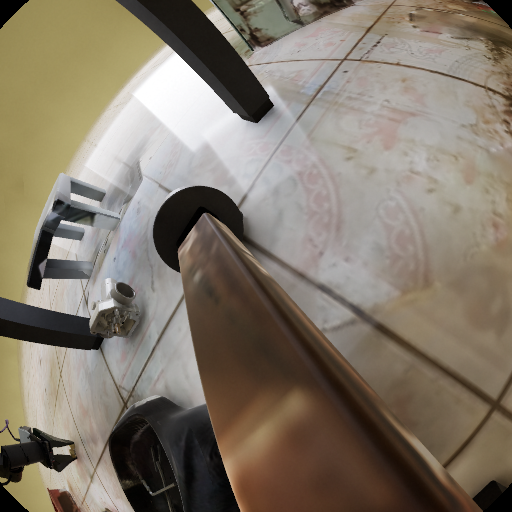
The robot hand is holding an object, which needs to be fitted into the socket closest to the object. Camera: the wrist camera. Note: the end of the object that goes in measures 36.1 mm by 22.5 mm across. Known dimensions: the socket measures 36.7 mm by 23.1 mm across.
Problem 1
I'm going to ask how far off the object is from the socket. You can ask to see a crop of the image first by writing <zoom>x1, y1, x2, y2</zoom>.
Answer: <zoom>110, 180, 290, 360</zoom>
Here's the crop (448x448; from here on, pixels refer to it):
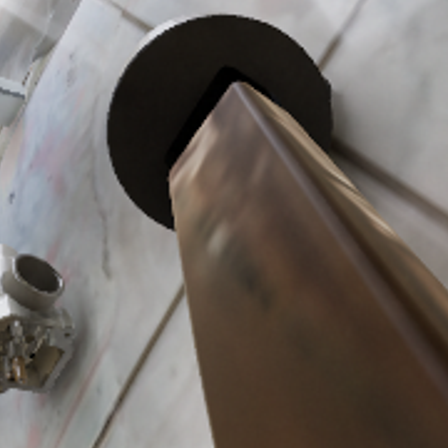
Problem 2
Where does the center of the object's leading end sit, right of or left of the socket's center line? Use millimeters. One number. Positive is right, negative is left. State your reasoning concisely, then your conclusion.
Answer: Leading end at (230, 149), socket at (222, 131)
Gap along the axis ≈ 13.6 mm
Pushed straight in, it lands at (224, 138)
Its miss has a component of 0.9 px right
Scale that way ≈ 3.21 px/mm
Offset = 0.9 / 3.21 = 0.3 mm
Answer: +0.3
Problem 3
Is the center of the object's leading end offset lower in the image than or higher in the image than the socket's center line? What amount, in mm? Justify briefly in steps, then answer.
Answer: Leading end at (230, 149), socket at (222, 131)
Gap along the axis ≈ 13.6 mm
Pushed straight in, it lands at (224, 138)
Its miss has a component of 6.8 px down in the image
Scale that way ≈ 3.16 px/mm
Offset = 6.8 / 3.16 = 2.2 mm
Answer: Lower, 2.2 mm
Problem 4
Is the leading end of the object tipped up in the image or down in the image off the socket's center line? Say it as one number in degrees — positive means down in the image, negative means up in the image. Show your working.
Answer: Leading end at (230, 149)
50 mm back along its center line: (262, 222)
If it were straight, that would be at (266, 207)
The difference has a component of 14.3 px down in the image
At about 4.47 px/mm, that's 14.3 / 4.47 = 3.2 mm
Its back end leans asin(3.2 / 50) = 4° that way, so its leading end points up in the image
Answer: -4
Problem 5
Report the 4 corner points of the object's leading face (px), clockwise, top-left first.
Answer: (236, 76), (297, 119), (225, 216), (164, 179)
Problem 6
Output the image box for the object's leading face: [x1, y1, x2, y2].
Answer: [164, 76, 297, 216]
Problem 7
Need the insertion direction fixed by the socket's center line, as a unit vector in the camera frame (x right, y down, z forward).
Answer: [-0.36, -0.31, 0.88]
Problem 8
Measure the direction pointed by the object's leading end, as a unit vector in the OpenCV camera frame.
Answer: [-0.34, -0.37, 0.87]
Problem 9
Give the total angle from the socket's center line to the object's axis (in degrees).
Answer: 4 degrees
